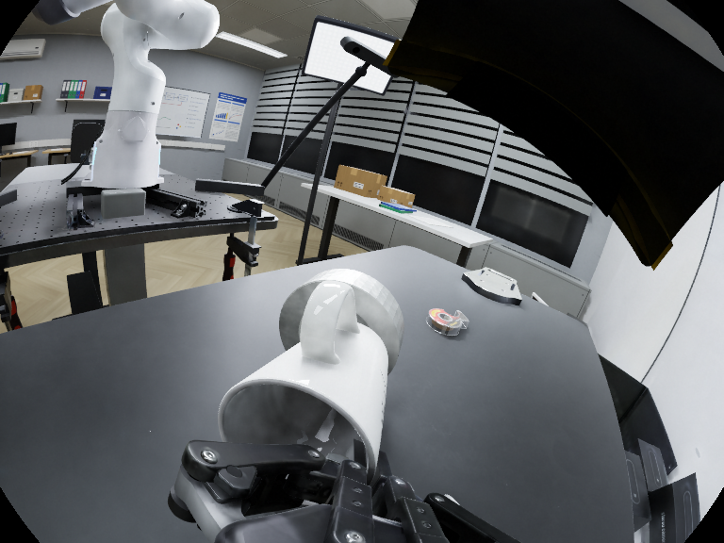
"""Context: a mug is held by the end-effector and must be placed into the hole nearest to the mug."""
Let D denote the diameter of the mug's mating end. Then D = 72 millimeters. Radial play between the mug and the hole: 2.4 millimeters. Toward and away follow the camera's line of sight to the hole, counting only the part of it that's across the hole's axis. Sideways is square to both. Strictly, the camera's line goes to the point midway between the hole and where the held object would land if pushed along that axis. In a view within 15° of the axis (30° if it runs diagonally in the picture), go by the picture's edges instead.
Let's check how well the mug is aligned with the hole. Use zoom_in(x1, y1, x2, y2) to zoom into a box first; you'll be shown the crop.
zoom_in(210, 280, 450, 520)
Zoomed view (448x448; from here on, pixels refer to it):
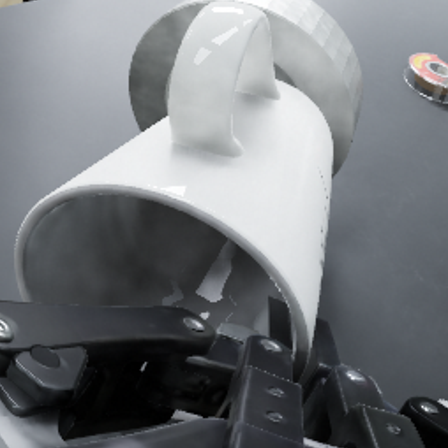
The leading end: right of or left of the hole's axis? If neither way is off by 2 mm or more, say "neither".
right
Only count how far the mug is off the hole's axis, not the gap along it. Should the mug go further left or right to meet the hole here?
left
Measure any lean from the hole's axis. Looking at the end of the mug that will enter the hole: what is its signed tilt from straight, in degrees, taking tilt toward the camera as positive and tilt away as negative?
-11°
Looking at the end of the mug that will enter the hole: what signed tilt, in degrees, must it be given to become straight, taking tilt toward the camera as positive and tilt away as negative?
11°
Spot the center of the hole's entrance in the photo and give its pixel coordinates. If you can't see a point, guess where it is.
(233, 113)
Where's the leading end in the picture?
(259, 146)
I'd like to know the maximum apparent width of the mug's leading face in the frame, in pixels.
147
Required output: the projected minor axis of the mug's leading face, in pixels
130
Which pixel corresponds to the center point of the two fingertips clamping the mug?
(283, 334)
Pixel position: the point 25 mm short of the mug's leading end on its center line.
(245, 168)
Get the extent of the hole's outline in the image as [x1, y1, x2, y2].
[165, 44, 307, 174]
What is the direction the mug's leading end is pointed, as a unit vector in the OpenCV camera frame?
[0.19, -0.10, 0.98]
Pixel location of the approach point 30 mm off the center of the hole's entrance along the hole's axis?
(211, 145)
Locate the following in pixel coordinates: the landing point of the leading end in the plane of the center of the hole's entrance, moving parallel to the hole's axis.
(271, 123)
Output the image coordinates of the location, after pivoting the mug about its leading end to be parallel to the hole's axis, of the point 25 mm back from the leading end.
(241, 177)
